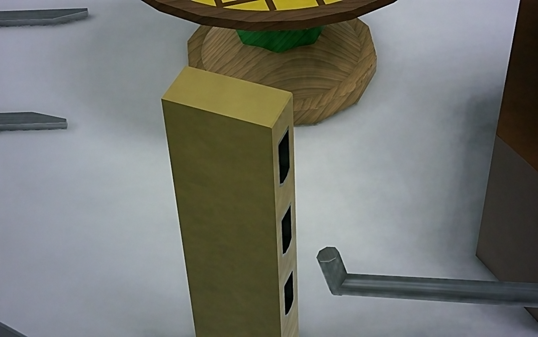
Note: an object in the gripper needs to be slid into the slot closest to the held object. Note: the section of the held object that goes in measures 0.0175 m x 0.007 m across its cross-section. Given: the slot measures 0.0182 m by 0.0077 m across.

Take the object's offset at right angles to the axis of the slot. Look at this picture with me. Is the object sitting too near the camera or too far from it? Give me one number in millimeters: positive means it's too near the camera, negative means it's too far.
-2 mm
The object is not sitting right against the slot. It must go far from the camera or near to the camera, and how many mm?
Near to the camera, by 2 mm.
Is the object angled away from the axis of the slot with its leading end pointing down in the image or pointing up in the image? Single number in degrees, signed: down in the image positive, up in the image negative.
13
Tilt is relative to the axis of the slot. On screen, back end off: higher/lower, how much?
Higher, 13°
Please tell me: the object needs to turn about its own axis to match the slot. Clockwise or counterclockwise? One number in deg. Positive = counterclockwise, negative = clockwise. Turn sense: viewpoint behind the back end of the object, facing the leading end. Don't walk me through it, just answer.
0
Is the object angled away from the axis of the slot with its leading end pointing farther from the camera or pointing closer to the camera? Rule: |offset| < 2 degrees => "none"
farther
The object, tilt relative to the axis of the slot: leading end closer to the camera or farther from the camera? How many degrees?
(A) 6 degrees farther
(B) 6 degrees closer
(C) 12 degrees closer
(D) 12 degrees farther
D
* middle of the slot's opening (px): (286, 231)
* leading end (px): (324, 272)
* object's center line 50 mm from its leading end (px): (474, 280)
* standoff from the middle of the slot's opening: 16 mm
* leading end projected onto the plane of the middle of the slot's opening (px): (280, 258)
